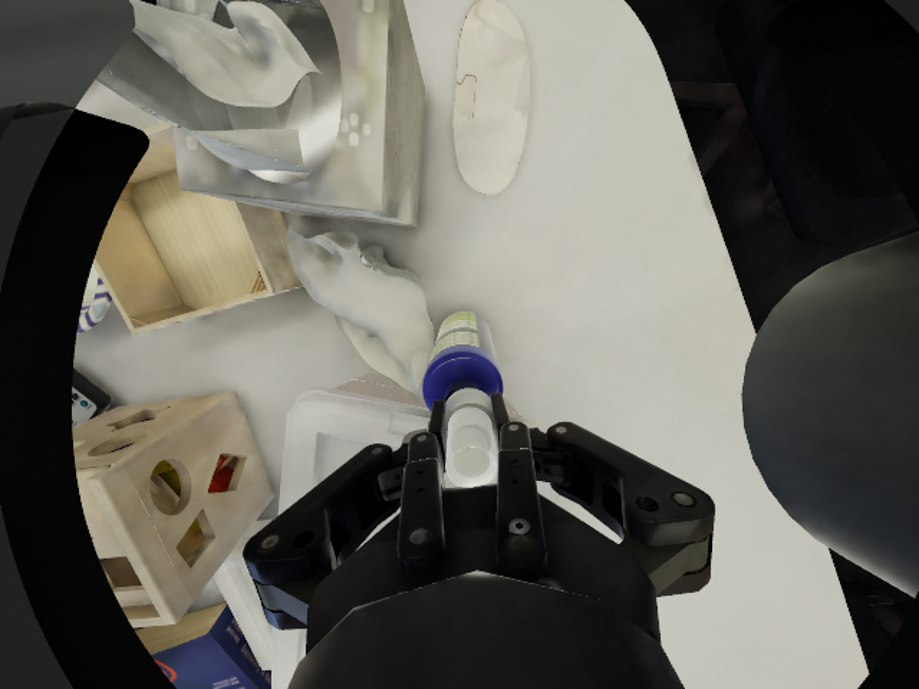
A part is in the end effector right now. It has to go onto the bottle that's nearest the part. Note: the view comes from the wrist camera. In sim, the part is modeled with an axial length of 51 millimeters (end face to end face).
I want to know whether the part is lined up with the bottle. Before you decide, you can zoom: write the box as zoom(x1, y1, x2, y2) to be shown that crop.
zoom(380, 360, 530, 510)
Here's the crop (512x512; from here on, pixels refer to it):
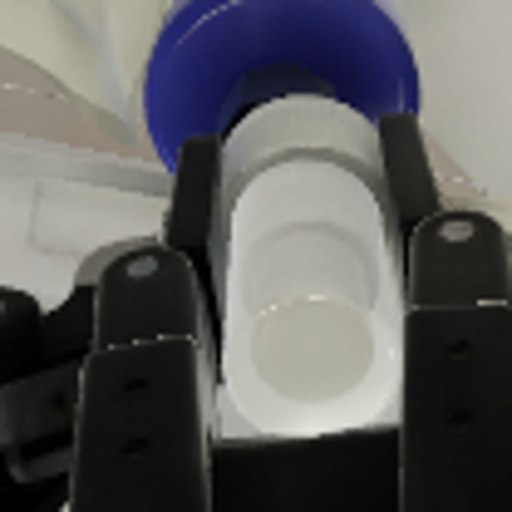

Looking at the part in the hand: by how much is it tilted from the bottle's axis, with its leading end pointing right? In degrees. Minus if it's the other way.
-0.8

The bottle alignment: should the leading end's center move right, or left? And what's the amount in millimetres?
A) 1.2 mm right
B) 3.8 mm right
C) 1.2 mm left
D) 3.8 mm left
D

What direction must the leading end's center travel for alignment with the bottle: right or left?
left
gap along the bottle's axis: 2.8 mm
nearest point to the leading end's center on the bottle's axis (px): (280, 163)
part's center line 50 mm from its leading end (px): (313, 367)
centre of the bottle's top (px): (280, 155)
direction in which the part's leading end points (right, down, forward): [0.01, -0.28, 0.96]

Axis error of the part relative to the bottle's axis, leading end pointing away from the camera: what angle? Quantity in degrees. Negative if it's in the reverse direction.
+0.3
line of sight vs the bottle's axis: 27.0 degrees

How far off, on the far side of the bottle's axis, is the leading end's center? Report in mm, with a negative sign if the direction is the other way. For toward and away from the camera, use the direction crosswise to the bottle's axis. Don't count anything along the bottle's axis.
+1.7
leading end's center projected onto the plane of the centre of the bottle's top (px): (303, 165)
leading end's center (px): (303, 173)
